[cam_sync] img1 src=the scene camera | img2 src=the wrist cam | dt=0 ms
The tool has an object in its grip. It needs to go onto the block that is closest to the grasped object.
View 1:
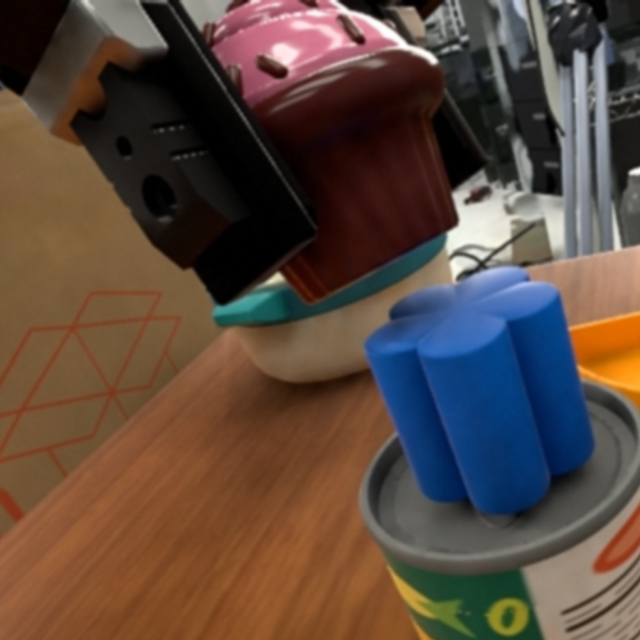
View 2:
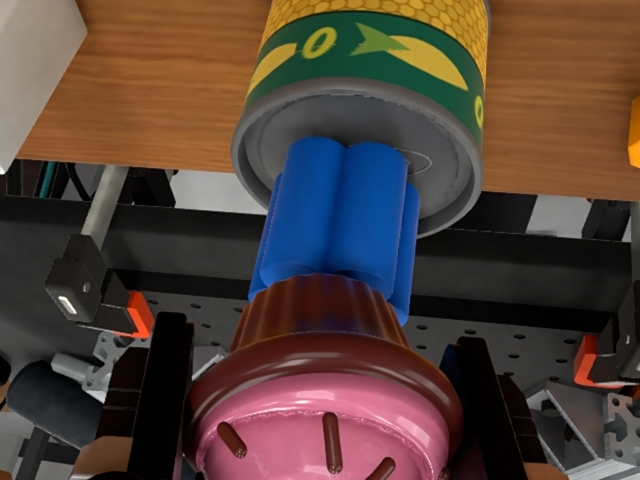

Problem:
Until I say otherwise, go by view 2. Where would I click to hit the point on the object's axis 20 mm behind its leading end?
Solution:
(320, 406)

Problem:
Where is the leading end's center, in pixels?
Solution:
(317, 326)

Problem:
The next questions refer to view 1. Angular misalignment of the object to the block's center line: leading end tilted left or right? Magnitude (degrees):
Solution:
9° right

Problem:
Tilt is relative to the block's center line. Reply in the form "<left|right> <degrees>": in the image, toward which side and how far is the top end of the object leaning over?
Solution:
left 9

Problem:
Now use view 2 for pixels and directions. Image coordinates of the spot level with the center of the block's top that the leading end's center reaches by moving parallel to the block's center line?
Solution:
(325, 280)

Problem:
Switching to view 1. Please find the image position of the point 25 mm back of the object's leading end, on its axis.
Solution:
(318, 143)

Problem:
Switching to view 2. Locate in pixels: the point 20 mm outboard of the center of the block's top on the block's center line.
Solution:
(313, 386)

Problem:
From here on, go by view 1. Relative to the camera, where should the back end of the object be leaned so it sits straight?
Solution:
Toward the camera

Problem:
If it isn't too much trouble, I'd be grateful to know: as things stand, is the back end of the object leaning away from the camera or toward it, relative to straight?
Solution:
Away

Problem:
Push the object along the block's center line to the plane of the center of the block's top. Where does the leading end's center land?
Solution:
(403, 316)

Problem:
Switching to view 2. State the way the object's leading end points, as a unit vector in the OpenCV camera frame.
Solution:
[-0.03, -0.68, 0.74]

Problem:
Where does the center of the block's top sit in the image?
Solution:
(326, 305)

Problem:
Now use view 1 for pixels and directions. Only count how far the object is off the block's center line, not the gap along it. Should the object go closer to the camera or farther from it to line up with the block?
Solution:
Closer

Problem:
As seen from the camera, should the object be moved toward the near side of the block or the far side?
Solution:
near

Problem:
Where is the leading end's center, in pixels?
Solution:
(385, 265)

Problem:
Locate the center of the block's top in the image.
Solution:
(458, 307)
